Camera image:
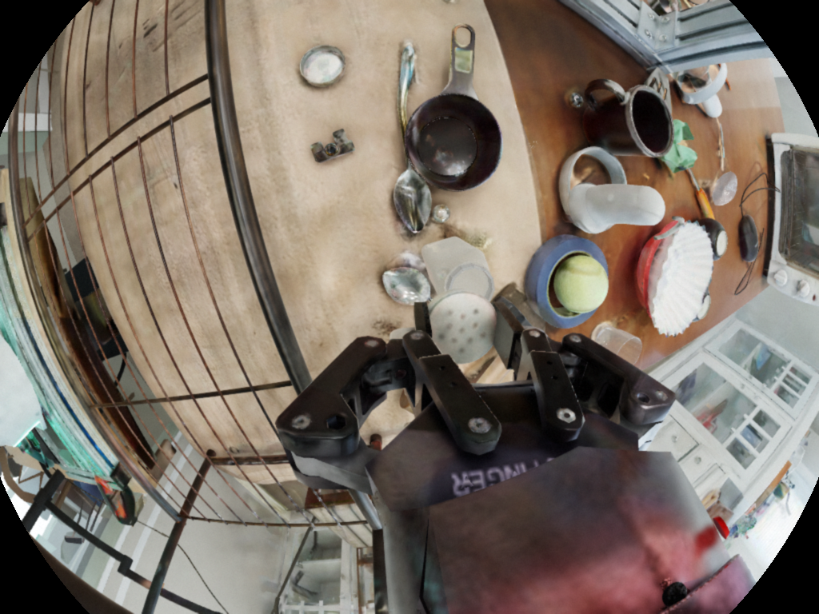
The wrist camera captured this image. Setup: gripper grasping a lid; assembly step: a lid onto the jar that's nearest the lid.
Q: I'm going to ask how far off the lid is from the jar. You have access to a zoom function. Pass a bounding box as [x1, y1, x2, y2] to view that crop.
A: [310, 230, 500, 420]
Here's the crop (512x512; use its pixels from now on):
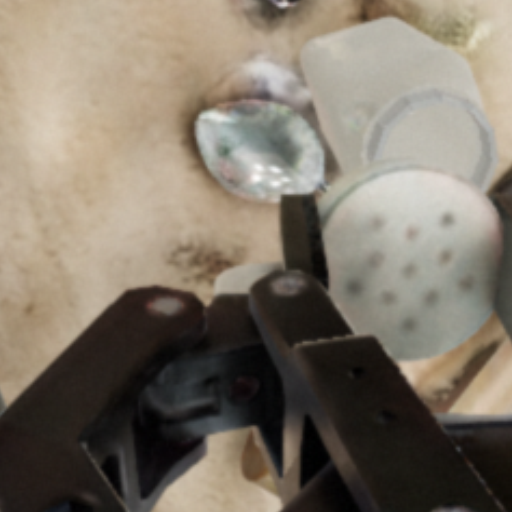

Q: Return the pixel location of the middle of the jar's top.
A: (437, 160)

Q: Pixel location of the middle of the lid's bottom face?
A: (395, 250)

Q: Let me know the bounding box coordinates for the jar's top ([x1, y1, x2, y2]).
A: [373, 96, 498, 221]

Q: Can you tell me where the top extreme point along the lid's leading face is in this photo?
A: (397, 154)

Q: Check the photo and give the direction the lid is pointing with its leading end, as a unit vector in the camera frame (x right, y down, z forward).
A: [-0.04, -0.16, 0.99]

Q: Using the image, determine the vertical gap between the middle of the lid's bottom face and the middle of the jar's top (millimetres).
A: 46.1 mm

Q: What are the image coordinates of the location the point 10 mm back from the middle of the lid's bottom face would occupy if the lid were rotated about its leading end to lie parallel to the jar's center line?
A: (407, 270)

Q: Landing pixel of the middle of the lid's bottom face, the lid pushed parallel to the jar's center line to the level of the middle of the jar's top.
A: (355, 178)

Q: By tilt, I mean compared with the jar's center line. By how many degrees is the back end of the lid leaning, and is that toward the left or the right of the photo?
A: 3°, toward the left.

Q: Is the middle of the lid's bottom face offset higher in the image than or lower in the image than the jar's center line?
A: Lower

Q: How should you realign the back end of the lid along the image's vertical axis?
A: Tilt it down

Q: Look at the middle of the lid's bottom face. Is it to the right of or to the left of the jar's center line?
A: Left

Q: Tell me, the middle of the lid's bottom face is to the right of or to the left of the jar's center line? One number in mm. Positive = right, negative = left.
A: -22.3
